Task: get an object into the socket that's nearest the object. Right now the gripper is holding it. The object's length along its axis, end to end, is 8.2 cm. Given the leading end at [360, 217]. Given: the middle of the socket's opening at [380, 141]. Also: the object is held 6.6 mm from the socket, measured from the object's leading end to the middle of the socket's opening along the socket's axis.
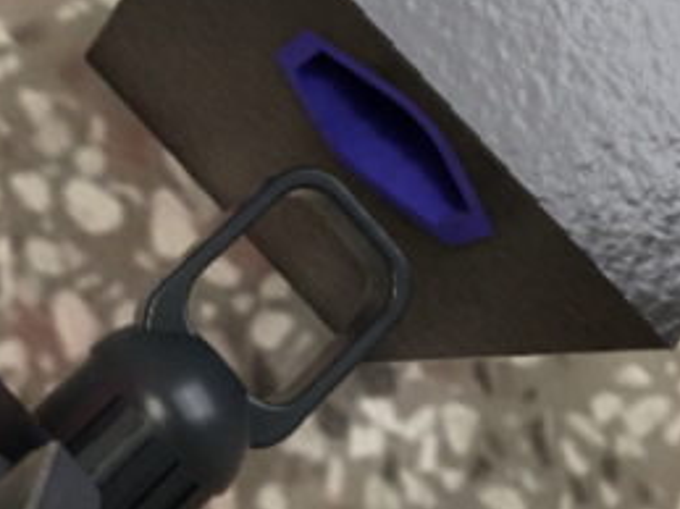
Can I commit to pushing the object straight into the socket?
No. Swing the object's tail end 3.9° toward the camera, pivoting on its leading end. Move the object 5.7 mm left and 10.6 mm toward the camera. Then push it straight in.

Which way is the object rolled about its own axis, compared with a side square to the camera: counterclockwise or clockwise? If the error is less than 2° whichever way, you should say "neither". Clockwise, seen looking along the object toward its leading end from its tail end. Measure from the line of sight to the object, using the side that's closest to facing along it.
clockwise
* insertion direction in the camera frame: [0.69, -0.62, 0.37]
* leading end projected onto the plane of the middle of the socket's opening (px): [387, 189]
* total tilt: 4.3°
